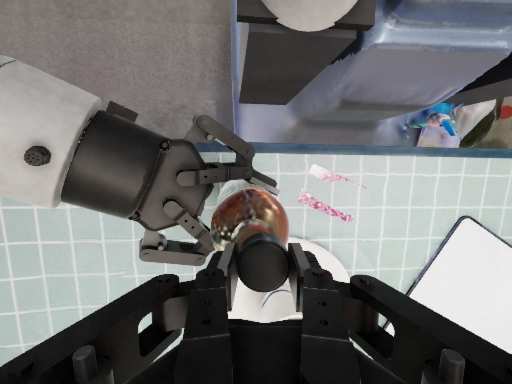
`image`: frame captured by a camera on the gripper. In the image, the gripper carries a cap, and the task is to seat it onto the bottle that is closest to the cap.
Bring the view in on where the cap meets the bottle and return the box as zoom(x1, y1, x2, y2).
zoom(220, 210, 320, 310)
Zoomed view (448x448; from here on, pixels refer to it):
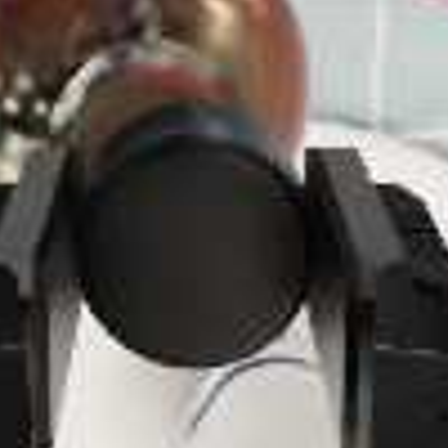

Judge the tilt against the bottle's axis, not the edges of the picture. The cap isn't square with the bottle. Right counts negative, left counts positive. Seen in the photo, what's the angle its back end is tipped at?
5°

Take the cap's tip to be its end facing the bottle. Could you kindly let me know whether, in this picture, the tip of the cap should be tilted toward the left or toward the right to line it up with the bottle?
The tip should be tilted toward the left.

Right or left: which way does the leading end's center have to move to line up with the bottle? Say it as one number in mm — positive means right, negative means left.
-3.2

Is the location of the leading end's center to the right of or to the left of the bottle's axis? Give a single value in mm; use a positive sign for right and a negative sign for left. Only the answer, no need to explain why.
3.2

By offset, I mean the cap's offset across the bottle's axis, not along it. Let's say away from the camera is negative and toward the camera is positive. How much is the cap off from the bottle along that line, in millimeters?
-4.5 mm

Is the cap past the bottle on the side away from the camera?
Yes

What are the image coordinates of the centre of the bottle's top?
(158, 176)

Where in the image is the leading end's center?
(192, 211)

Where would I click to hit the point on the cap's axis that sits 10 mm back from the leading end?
(194, 238)

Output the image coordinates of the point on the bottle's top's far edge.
(182, 257)

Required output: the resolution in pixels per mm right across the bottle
7.2

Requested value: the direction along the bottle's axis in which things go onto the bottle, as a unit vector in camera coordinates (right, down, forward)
[-0.10, -0.14, 0.99]

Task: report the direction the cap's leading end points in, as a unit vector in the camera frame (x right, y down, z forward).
[0.01, -0.10, 1.00]

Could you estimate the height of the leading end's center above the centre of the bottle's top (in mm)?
4.4 mm

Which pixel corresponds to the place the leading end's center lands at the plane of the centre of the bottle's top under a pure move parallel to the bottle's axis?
(188, 198)

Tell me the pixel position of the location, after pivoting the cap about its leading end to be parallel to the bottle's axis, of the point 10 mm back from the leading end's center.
(202, 241)
